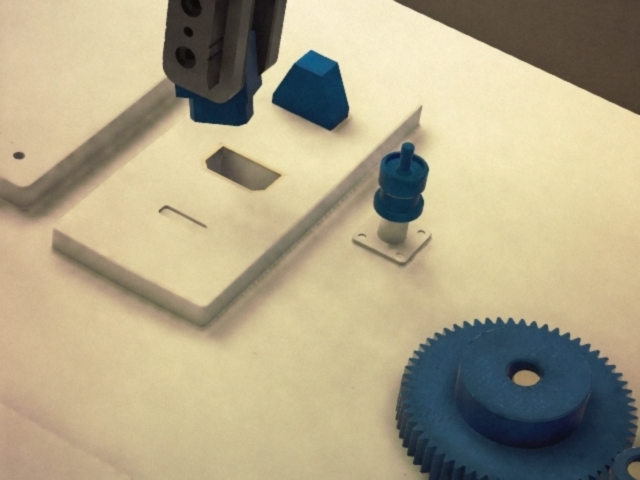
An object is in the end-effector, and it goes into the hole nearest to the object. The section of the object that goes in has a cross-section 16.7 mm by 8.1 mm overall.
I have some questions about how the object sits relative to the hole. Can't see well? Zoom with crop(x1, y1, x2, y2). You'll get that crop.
crop(160, 0, 360, 200)
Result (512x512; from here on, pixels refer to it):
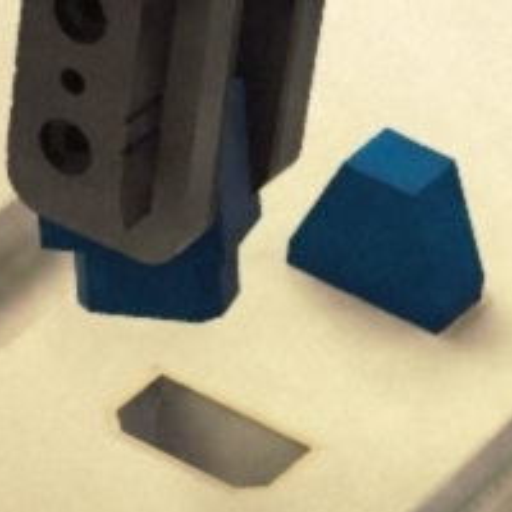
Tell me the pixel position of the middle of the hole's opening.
[208, 434]
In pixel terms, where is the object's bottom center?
[155, 301]
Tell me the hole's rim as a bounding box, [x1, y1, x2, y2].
[118, 375, 309, 486]
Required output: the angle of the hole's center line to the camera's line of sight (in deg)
51°
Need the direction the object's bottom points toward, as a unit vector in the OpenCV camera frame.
[0.05, 0.86, 0.51]
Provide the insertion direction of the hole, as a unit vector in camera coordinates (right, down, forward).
[-0.12, 0.75, 0.65]
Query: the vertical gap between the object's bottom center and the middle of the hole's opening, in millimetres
20.1 mm
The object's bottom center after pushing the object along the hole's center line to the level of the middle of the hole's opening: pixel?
[139, 445]
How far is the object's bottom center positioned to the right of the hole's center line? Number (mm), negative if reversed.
-7.4
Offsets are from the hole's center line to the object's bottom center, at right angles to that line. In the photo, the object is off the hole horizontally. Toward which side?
The left side
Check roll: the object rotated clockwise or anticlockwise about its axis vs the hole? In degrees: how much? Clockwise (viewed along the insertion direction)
Anticlockwise, 14°
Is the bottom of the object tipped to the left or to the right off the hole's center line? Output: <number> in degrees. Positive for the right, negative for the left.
10
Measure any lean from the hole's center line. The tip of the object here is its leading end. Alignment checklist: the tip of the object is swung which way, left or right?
right
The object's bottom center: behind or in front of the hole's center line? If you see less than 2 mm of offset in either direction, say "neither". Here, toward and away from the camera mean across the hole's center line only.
In front
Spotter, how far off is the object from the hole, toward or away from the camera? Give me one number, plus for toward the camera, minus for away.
+3.3 mm
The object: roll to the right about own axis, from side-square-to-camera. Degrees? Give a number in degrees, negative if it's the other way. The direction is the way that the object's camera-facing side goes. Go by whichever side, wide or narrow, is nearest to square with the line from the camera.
-21
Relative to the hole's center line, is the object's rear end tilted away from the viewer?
Yes
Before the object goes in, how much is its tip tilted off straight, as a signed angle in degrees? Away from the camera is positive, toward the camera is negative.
-10°
